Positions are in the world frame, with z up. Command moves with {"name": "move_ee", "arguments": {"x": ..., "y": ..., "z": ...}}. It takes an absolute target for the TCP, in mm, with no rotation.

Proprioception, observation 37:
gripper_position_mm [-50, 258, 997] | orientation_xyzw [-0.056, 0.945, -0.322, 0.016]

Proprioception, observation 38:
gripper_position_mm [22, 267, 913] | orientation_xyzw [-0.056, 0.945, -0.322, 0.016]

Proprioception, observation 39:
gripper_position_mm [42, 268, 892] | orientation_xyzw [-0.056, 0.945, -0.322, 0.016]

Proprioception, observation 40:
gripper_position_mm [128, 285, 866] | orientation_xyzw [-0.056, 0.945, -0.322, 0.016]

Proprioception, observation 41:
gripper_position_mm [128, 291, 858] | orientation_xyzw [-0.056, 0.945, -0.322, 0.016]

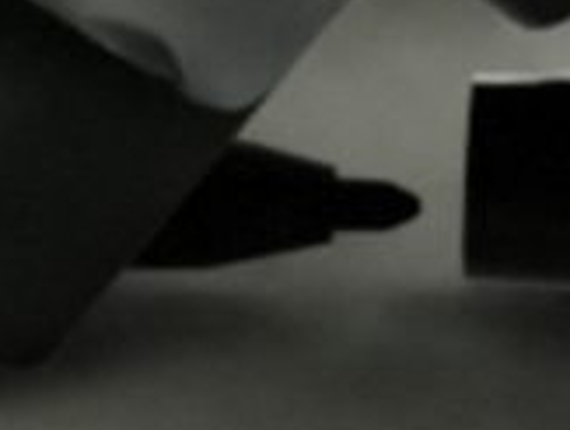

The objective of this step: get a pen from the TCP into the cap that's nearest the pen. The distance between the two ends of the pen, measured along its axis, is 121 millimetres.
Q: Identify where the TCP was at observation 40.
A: [128, 285, 866]

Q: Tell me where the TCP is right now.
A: [128, 291, 858]
